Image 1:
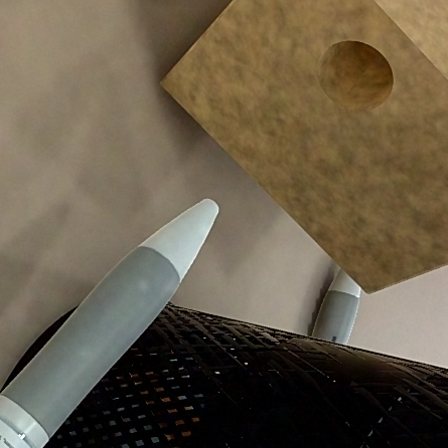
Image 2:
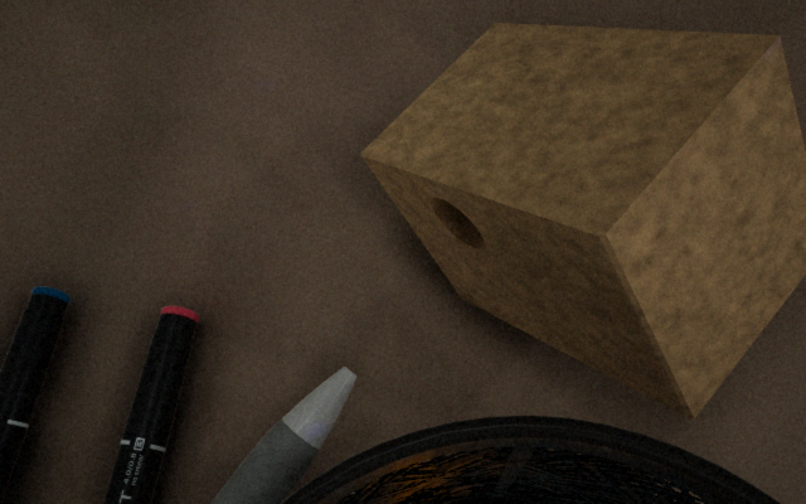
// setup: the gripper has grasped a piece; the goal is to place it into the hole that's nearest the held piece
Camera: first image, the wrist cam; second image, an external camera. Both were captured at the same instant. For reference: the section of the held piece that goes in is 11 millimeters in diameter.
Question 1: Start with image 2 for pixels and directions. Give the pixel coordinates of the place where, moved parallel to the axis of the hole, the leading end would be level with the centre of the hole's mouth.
[465, 248]
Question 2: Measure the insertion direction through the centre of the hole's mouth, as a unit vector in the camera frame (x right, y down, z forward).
[0.67, -0.70, 0.23]
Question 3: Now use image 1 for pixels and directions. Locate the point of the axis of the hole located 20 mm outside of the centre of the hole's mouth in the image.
[299, 144]
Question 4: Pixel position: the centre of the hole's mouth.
[354, 76]
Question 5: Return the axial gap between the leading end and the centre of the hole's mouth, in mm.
35.1 mm
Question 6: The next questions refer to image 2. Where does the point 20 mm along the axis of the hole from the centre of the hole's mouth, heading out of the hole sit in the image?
[389, 295]
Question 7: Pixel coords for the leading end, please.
[350, 371]
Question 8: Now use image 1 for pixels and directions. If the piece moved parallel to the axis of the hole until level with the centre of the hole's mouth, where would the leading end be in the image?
[309, 88]
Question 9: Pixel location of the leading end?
[211, 205]
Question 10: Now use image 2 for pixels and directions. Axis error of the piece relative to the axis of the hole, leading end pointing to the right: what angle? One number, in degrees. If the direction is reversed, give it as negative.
-4
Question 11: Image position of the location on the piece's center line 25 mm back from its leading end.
[269, 473]
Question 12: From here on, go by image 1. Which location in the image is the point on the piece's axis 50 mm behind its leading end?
[24, 415]
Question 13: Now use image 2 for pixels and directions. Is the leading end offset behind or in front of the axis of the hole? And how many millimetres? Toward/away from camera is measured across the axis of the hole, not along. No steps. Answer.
behind, 8.3 mm
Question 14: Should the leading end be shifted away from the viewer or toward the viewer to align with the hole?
toward
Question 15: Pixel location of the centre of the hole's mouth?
[457, 223]
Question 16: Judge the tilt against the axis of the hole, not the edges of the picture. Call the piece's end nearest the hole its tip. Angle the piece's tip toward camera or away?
away
